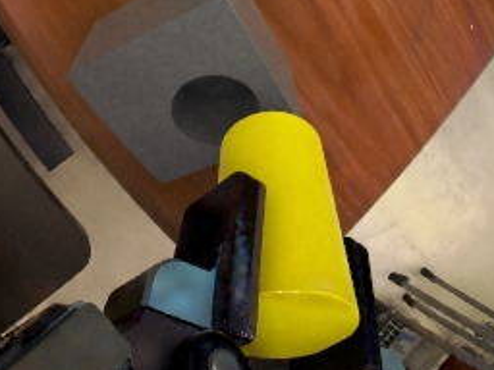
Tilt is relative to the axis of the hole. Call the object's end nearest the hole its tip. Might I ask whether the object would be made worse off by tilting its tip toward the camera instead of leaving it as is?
No

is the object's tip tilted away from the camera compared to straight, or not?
yes

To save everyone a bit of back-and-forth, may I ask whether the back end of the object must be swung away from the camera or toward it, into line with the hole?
Away

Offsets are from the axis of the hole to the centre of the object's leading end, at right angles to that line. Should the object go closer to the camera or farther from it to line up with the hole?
Farther

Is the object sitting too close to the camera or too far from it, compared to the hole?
Too close

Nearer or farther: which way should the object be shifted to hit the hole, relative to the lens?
Farther

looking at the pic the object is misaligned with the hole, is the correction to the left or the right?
to the left

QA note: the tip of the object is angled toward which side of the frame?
Right
